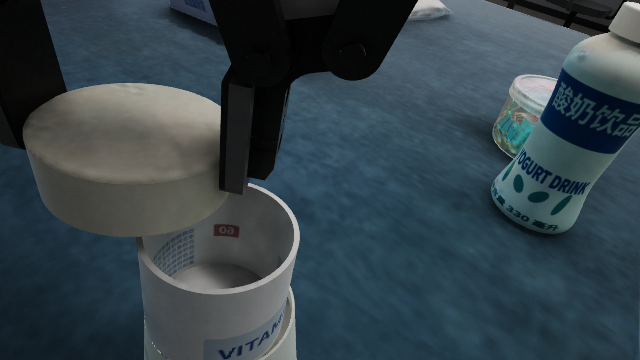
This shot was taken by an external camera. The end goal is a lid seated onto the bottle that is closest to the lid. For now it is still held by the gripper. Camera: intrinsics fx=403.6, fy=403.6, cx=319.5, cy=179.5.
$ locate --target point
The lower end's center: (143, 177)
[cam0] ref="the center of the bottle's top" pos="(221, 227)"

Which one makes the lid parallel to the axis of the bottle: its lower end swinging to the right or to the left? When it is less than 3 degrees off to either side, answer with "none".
none
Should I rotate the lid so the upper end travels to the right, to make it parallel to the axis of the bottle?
no
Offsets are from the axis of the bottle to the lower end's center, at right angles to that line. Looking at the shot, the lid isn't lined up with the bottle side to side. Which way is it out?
Left
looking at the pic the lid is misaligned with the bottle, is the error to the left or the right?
to the left
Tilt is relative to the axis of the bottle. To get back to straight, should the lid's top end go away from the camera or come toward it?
Toward
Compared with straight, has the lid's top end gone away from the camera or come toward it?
Away
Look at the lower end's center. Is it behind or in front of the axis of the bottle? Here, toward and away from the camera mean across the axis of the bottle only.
behind
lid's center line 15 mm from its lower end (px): (141, 134)
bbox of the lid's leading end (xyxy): [40, 133, 231, 237]
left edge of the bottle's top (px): (135, 233)
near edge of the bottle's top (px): (230, 294)
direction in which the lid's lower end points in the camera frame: [-0.20, 0.80, 0.56]
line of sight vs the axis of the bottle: 44.4 degrees
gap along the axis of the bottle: 8 mm
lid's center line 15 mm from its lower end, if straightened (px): (139, 136)
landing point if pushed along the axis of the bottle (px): (145, 196)
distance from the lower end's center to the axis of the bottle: 28 mm
